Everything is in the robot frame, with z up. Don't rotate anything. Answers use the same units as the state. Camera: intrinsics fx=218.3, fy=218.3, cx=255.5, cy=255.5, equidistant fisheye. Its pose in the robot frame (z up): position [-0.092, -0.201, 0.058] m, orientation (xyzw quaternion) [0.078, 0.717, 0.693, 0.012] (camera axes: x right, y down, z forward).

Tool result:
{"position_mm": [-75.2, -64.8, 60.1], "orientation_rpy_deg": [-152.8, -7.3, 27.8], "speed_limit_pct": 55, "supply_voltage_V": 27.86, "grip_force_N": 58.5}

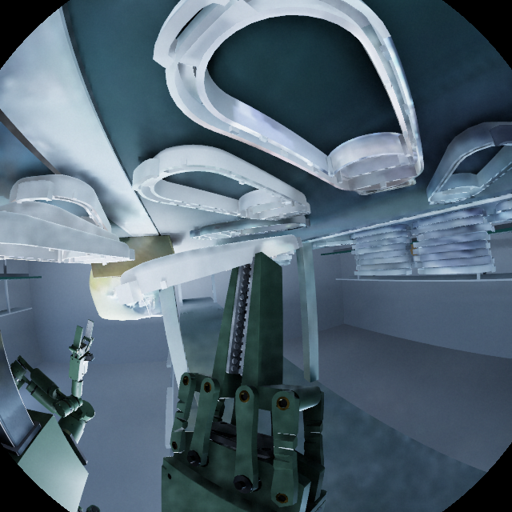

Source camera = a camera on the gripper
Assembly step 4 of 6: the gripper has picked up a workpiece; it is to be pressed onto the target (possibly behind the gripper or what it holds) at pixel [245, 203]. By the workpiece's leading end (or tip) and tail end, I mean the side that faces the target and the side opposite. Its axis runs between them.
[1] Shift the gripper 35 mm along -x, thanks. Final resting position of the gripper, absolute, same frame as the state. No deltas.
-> [-110.2, -64.8, 60.1]
